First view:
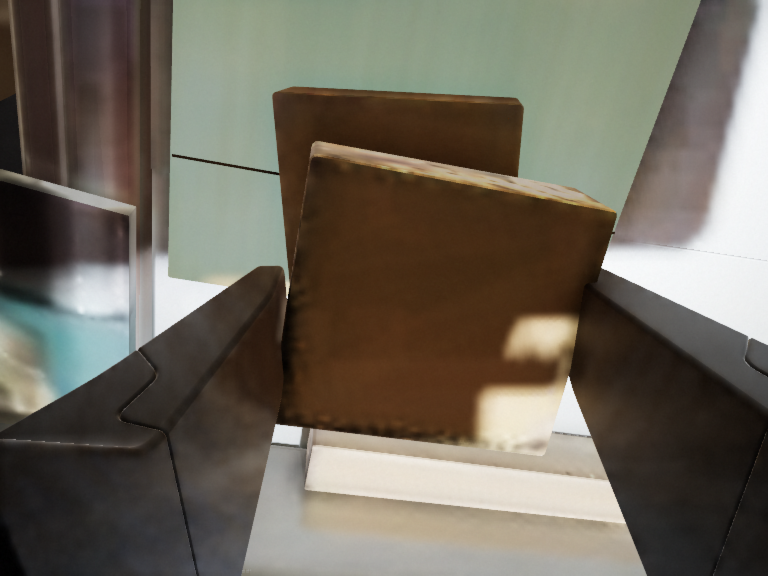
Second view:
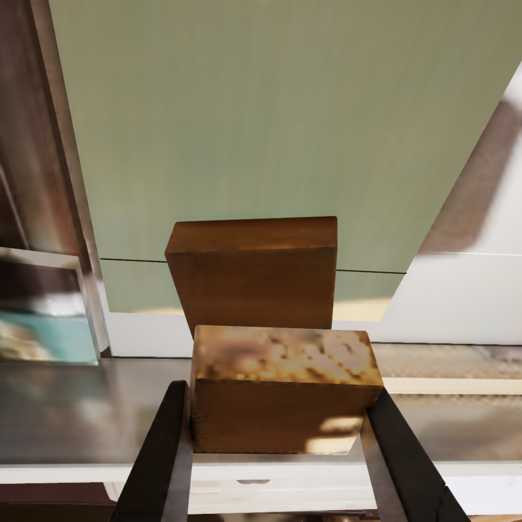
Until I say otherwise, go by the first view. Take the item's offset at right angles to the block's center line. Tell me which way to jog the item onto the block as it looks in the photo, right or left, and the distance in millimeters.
Left, 2 millimeters
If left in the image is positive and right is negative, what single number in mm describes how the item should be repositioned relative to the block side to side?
+2 mm
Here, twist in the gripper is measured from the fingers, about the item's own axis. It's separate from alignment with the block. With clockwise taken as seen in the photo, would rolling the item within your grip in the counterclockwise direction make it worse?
No
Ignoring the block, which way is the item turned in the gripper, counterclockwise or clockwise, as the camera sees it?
It's turned clockwise in the gripper.
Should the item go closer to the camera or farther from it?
Closer
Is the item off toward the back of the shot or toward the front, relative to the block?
Toward the back
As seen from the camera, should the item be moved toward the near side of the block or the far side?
near
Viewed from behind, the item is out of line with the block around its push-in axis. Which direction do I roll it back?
Counterclockwise
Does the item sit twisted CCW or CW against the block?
It sits twisted 12° CW.
